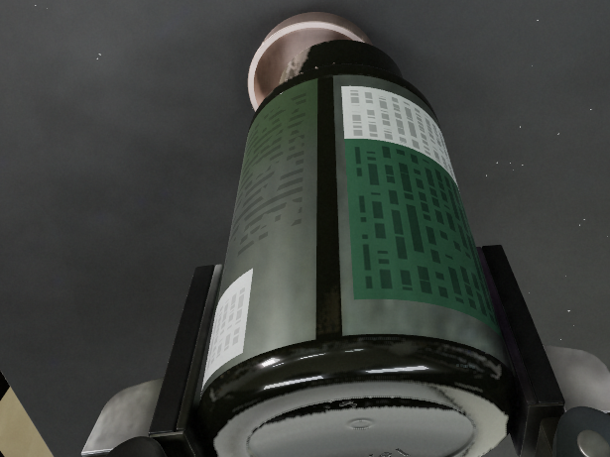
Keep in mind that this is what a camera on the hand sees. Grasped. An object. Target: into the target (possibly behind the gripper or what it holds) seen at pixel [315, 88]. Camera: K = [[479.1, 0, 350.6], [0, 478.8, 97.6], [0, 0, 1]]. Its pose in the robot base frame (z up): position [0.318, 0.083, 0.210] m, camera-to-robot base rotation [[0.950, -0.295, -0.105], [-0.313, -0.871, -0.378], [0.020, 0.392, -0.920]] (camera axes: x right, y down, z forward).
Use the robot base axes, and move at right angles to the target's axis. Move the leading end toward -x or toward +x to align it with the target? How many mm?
-x, 9.7 mm
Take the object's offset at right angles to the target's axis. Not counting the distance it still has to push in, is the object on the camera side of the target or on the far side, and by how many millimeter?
On the camera side, 1.2 mm.
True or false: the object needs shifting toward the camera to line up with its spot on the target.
False
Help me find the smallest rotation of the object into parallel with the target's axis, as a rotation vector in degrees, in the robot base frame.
[-14, 3, 0]
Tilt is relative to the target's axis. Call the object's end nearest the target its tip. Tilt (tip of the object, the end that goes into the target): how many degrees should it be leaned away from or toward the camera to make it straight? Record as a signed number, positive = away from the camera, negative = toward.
14°
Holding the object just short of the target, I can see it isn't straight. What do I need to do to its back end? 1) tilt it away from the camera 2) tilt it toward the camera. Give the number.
2
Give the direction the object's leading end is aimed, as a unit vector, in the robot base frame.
[0.05, 0.25, -0.97]
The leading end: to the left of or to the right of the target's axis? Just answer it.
Right
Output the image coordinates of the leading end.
(341, 93)
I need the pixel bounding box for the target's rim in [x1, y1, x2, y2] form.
[253, 27, 377, 142]
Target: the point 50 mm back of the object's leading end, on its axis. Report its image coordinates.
(347, 194)
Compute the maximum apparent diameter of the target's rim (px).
125 px
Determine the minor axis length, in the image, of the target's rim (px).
114 px
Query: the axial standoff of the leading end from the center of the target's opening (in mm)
6.7 mm
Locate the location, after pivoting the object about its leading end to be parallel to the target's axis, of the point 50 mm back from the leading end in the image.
(341, 160)
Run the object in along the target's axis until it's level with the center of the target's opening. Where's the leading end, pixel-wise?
(341, 86)
